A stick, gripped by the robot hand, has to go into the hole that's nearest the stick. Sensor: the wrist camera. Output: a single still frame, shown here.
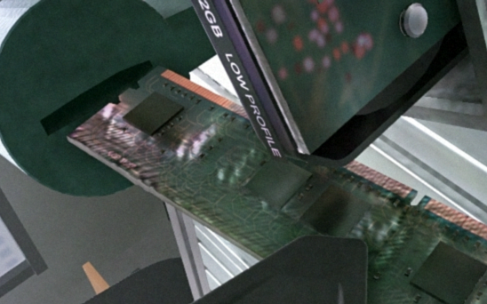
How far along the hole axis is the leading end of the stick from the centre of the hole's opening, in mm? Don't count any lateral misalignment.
11.1 mm
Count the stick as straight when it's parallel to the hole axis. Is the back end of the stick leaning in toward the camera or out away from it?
away
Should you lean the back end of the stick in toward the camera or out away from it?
toward
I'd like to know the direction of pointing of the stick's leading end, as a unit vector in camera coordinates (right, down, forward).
[-0.76, -0.44, 0.48]
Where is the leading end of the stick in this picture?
(115, 101)
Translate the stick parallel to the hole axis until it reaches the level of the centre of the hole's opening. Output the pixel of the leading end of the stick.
(98, 95)
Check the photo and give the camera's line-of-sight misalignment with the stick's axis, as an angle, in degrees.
50
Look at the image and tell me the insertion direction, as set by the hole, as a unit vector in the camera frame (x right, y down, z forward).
[-0.51, -0.21, 0.83]
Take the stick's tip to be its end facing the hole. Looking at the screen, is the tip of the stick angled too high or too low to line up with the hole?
Too high
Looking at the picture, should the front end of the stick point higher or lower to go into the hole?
lower
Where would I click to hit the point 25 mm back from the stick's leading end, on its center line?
(192, 144)
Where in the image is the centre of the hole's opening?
(99, 95)
